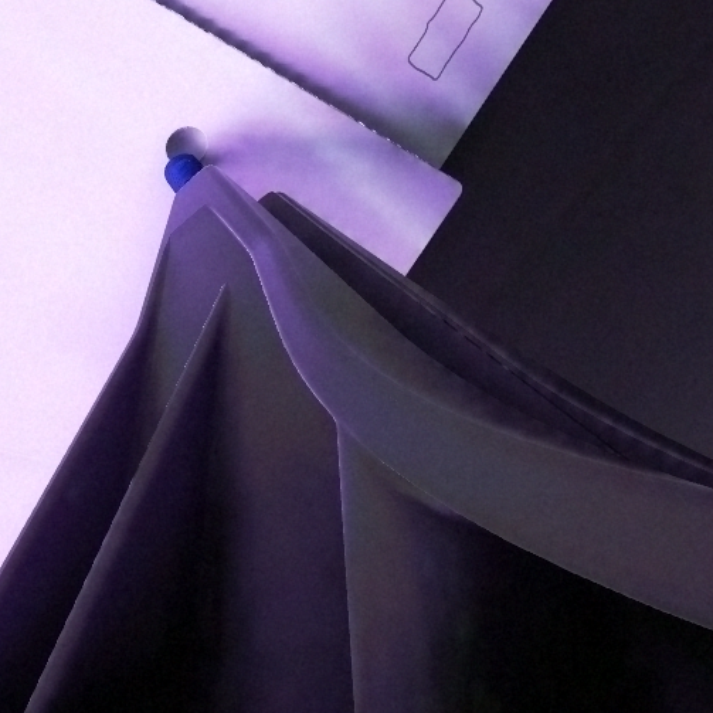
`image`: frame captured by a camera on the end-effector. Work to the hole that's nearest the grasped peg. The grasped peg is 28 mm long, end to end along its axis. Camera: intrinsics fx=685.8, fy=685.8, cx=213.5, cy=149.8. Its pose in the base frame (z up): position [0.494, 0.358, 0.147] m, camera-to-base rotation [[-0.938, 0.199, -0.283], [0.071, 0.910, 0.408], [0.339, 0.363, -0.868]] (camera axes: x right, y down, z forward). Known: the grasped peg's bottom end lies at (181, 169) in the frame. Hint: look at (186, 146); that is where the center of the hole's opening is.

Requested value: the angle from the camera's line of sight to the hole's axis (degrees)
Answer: 28°

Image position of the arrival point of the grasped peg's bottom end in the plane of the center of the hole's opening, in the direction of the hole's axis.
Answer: (177, 164)

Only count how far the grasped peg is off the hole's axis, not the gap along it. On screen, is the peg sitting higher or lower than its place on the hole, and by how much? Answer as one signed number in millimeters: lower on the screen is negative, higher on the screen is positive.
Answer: -3.8 mm

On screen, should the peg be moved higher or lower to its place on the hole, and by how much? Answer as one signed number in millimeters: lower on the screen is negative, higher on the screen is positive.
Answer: +3.8 mm

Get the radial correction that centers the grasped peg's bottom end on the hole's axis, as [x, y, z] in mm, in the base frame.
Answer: [-2.3, -3.7, 0.0]

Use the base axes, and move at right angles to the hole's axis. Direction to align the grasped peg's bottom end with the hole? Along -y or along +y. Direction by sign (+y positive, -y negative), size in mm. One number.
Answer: -3.7

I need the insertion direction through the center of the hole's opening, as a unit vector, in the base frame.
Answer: [0.00, 0.00, -1.00]

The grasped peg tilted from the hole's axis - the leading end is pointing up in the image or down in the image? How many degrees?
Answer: Up, 1°

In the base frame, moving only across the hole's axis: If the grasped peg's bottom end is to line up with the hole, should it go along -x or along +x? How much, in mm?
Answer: -x, 2.3 mm

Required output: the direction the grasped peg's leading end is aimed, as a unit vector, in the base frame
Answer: [0.01, -0.01, -1.00]

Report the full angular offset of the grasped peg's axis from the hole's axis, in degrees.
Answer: 1°
